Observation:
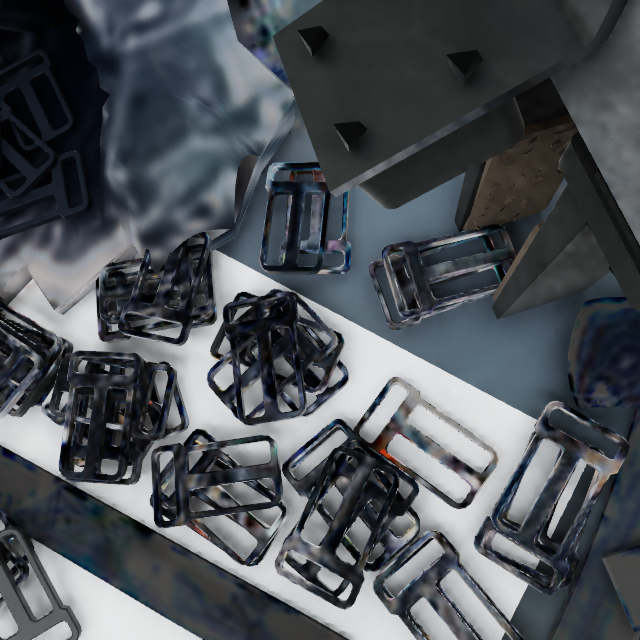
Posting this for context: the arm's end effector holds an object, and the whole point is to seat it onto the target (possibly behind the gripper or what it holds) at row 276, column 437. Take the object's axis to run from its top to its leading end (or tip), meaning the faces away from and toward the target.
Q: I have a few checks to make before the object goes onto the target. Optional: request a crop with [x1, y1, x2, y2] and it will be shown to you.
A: [320, 100, 620, 400]
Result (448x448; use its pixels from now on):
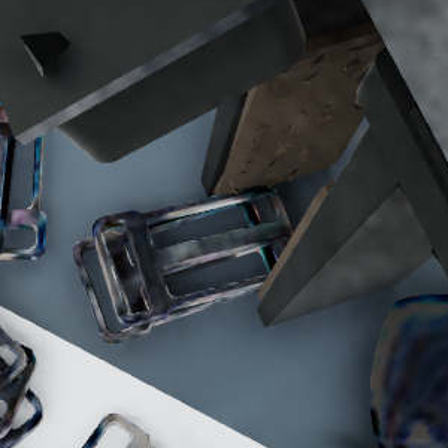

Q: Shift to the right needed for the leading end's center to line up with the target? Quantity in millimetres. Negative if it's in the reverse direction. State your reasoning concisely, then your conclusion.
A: Leading end at (196, 253), target at (176, 263)
Gap along the axis ≈ 2.0 mm
Pushed straight on, it lands at (196, 256)
Its miss has a component of 19.6 px to the right
Scale that way ≈ 5.38 px/mm
Offset = 19.6 / 5.38 = 3.6 mm
Answer: -3.6

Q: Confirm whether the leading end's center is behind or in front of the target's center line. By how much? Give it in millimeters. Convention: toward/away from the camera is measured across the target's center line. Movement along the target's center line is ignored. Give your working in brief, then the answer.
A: Leading end at (196, 253), target at (176, 263)
Gap along the axis ≈ 2.0 mm
Pushed straight on, it lands at (196, 256)
Its miss has a component of 8.4 px away from the viewer
Scale that way ≈ 4.96 px/mm
Offset = 8.4 / 4.96 = 1.7 mm
Answer: 1.7 mm behind

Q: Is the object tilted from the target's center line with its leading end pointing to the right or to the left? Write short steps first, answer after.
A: Leading end at (196, 253)
10 mm back along its center line: (204, 231)
If it were straight, that would be at (199, 232)
The difference has a component of 4.9 px to the right
At about 5.78 px/mm, that's 4.9 / 5.78 = 0.8 mm
Its top leans asin(0.8 / 10) = 5° that way, so its leading end points to the left
Answer: Left

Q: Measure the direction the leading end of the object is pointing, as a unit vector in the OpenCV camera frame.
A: [0.07, 0.30, 0.95]
